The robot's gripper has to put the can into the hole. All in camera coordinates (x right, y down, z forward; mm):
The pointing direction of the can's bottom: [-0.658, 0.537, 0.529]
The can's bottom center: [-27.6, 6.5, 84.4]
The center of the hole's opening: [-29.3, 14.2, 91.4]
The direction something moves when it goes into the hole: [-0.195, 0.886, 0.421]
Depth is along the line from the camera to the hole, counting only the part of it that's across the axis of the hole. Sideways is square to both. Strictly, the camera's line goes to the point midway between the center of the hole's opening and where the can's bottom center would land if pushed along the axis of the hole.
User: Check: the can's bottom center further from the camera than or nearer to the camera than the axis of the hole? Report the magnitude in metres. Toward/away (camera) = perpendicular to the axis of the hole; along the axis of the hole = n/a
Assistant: nearer, 0.0028 m

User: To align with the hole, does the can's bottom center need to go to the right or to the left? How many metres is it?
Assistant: right, 0.0010 m

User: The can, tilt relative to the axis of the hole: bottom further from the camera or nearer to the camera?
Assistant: further

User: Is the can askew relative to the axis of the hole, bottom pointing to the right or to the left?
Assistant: left
